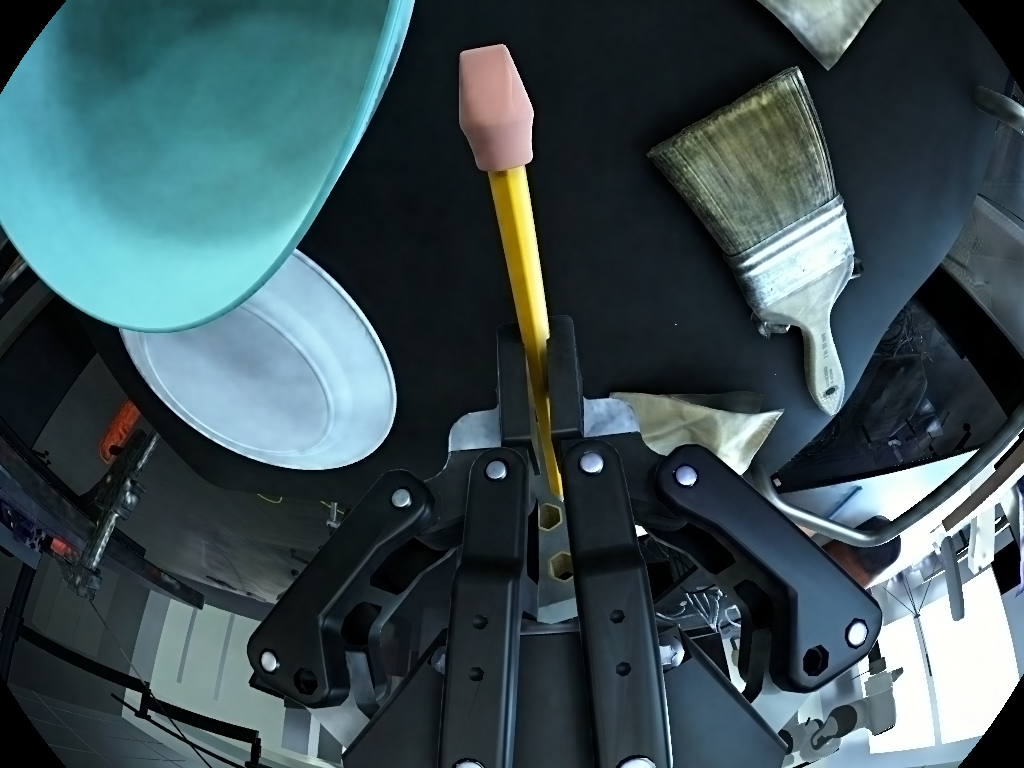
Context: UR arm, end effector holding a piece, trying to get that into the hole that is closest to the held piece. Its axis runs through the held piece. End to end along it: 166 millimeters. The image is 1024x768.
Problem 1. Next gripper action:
Tilt the piece's rear end 3° away from the camera, pivoting on its leading end. Shift the piece 7.6 mm left. Then slide it straight in.
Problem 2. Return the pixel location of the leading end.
[561, 501]
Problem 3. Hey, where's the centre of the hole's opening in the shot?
[547, 516]
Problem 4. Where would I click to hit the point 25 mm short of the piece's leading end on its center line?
[557, 475]
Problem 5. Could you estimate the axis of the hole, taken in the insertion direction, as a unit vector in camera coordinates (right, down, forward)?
[0.18, 0.69, 0.70]
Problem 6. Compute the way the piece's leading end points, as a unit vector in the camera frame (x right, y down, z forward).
[0.16, 0.66, 0.73]
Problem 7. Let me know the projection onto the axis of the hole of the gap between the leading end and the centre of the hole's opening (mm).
8.9
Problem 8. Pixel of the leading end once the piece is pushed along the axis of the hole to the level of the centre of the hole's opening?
[562, 510]
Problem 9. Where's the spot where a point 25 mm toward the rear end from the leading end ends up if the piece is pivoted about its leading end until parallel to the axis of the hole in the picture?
[555, 472]
